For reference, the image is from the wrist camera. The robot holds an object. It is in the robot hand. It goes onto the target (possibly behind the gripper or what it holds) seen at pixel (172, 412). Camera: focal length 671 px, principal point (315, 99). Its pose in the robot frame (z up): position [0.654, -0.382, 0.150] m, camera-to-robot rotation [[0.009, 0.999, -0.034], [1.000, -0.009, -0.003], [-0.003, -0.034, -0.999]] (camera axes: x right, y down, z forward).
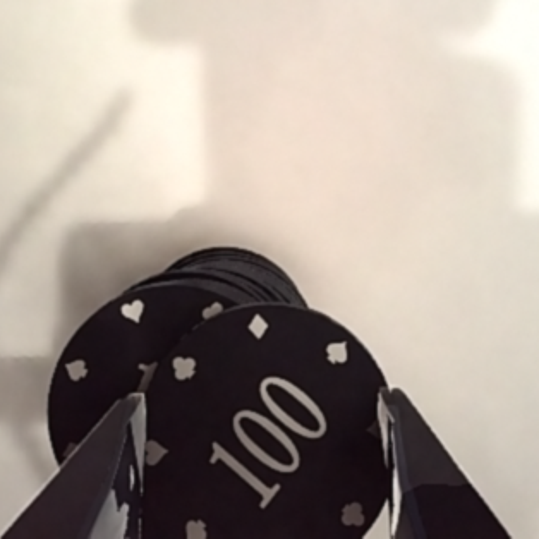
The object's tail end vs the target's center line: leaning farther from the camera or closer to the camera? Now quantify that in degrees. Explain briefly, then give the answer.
Leading end at (268, 432)
10 mm back along its center line: (264, 460)
If it were straight, that would be at (263, 466)
The difference has a component of 5.9 px closer to the camera
At about 7.51 px/mm, that's 5.9 / 7.51 = 0.8 mm
Its tail end leans asin(0.8 / 10) = 5° that way, so its leading end points farther from the camera
Answer: 5° closer

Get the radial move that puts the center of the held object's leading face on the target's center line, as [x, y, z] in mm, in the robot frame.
[-2.4, -14.9, 0.0]

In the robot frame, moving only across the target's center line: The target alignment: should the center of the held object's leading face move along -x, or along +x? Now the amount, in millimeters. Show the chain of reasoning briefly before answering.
Move right ≈ -14.9 mm, along [0.32, 0.95, 0.00]
Move farther from the camera ≈ 2.5 mm, along [0.95, -0.32, 0.00]
x: -14.9 × 0.32 + 2.5 × 0.95 = -2.4 mm
Answer: 2.4 mm -x

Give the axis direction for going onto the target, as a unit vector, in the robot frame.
[0.00, 0.00, -1.00]

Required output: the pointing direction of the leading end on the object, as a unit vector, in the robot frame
[0.08, -0.02, -1.00]

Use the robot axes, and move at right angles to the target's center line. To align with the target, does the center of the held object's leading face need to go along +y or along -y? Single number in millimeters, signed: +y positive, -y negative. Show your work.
Move right ≈ -14.9 mm, along [0.32, 0.95, 0.00]
Move farther from the camera ≈ 2.5 mm, along [0.95, -0.32, 0.00]
y: -14.9 × 0.95 + 2.5 × -0.32 = -15.0 mm
Answer: -15.0

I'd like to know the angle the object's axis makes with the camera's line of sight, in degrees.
20

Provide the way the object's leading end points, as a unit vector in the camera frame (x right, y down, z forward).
[-0.01, 0.11, 0.99]

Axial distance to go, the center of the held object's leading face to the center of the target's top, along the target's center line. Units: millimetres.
2.0 mm

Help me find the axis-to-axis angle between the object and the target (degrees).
5
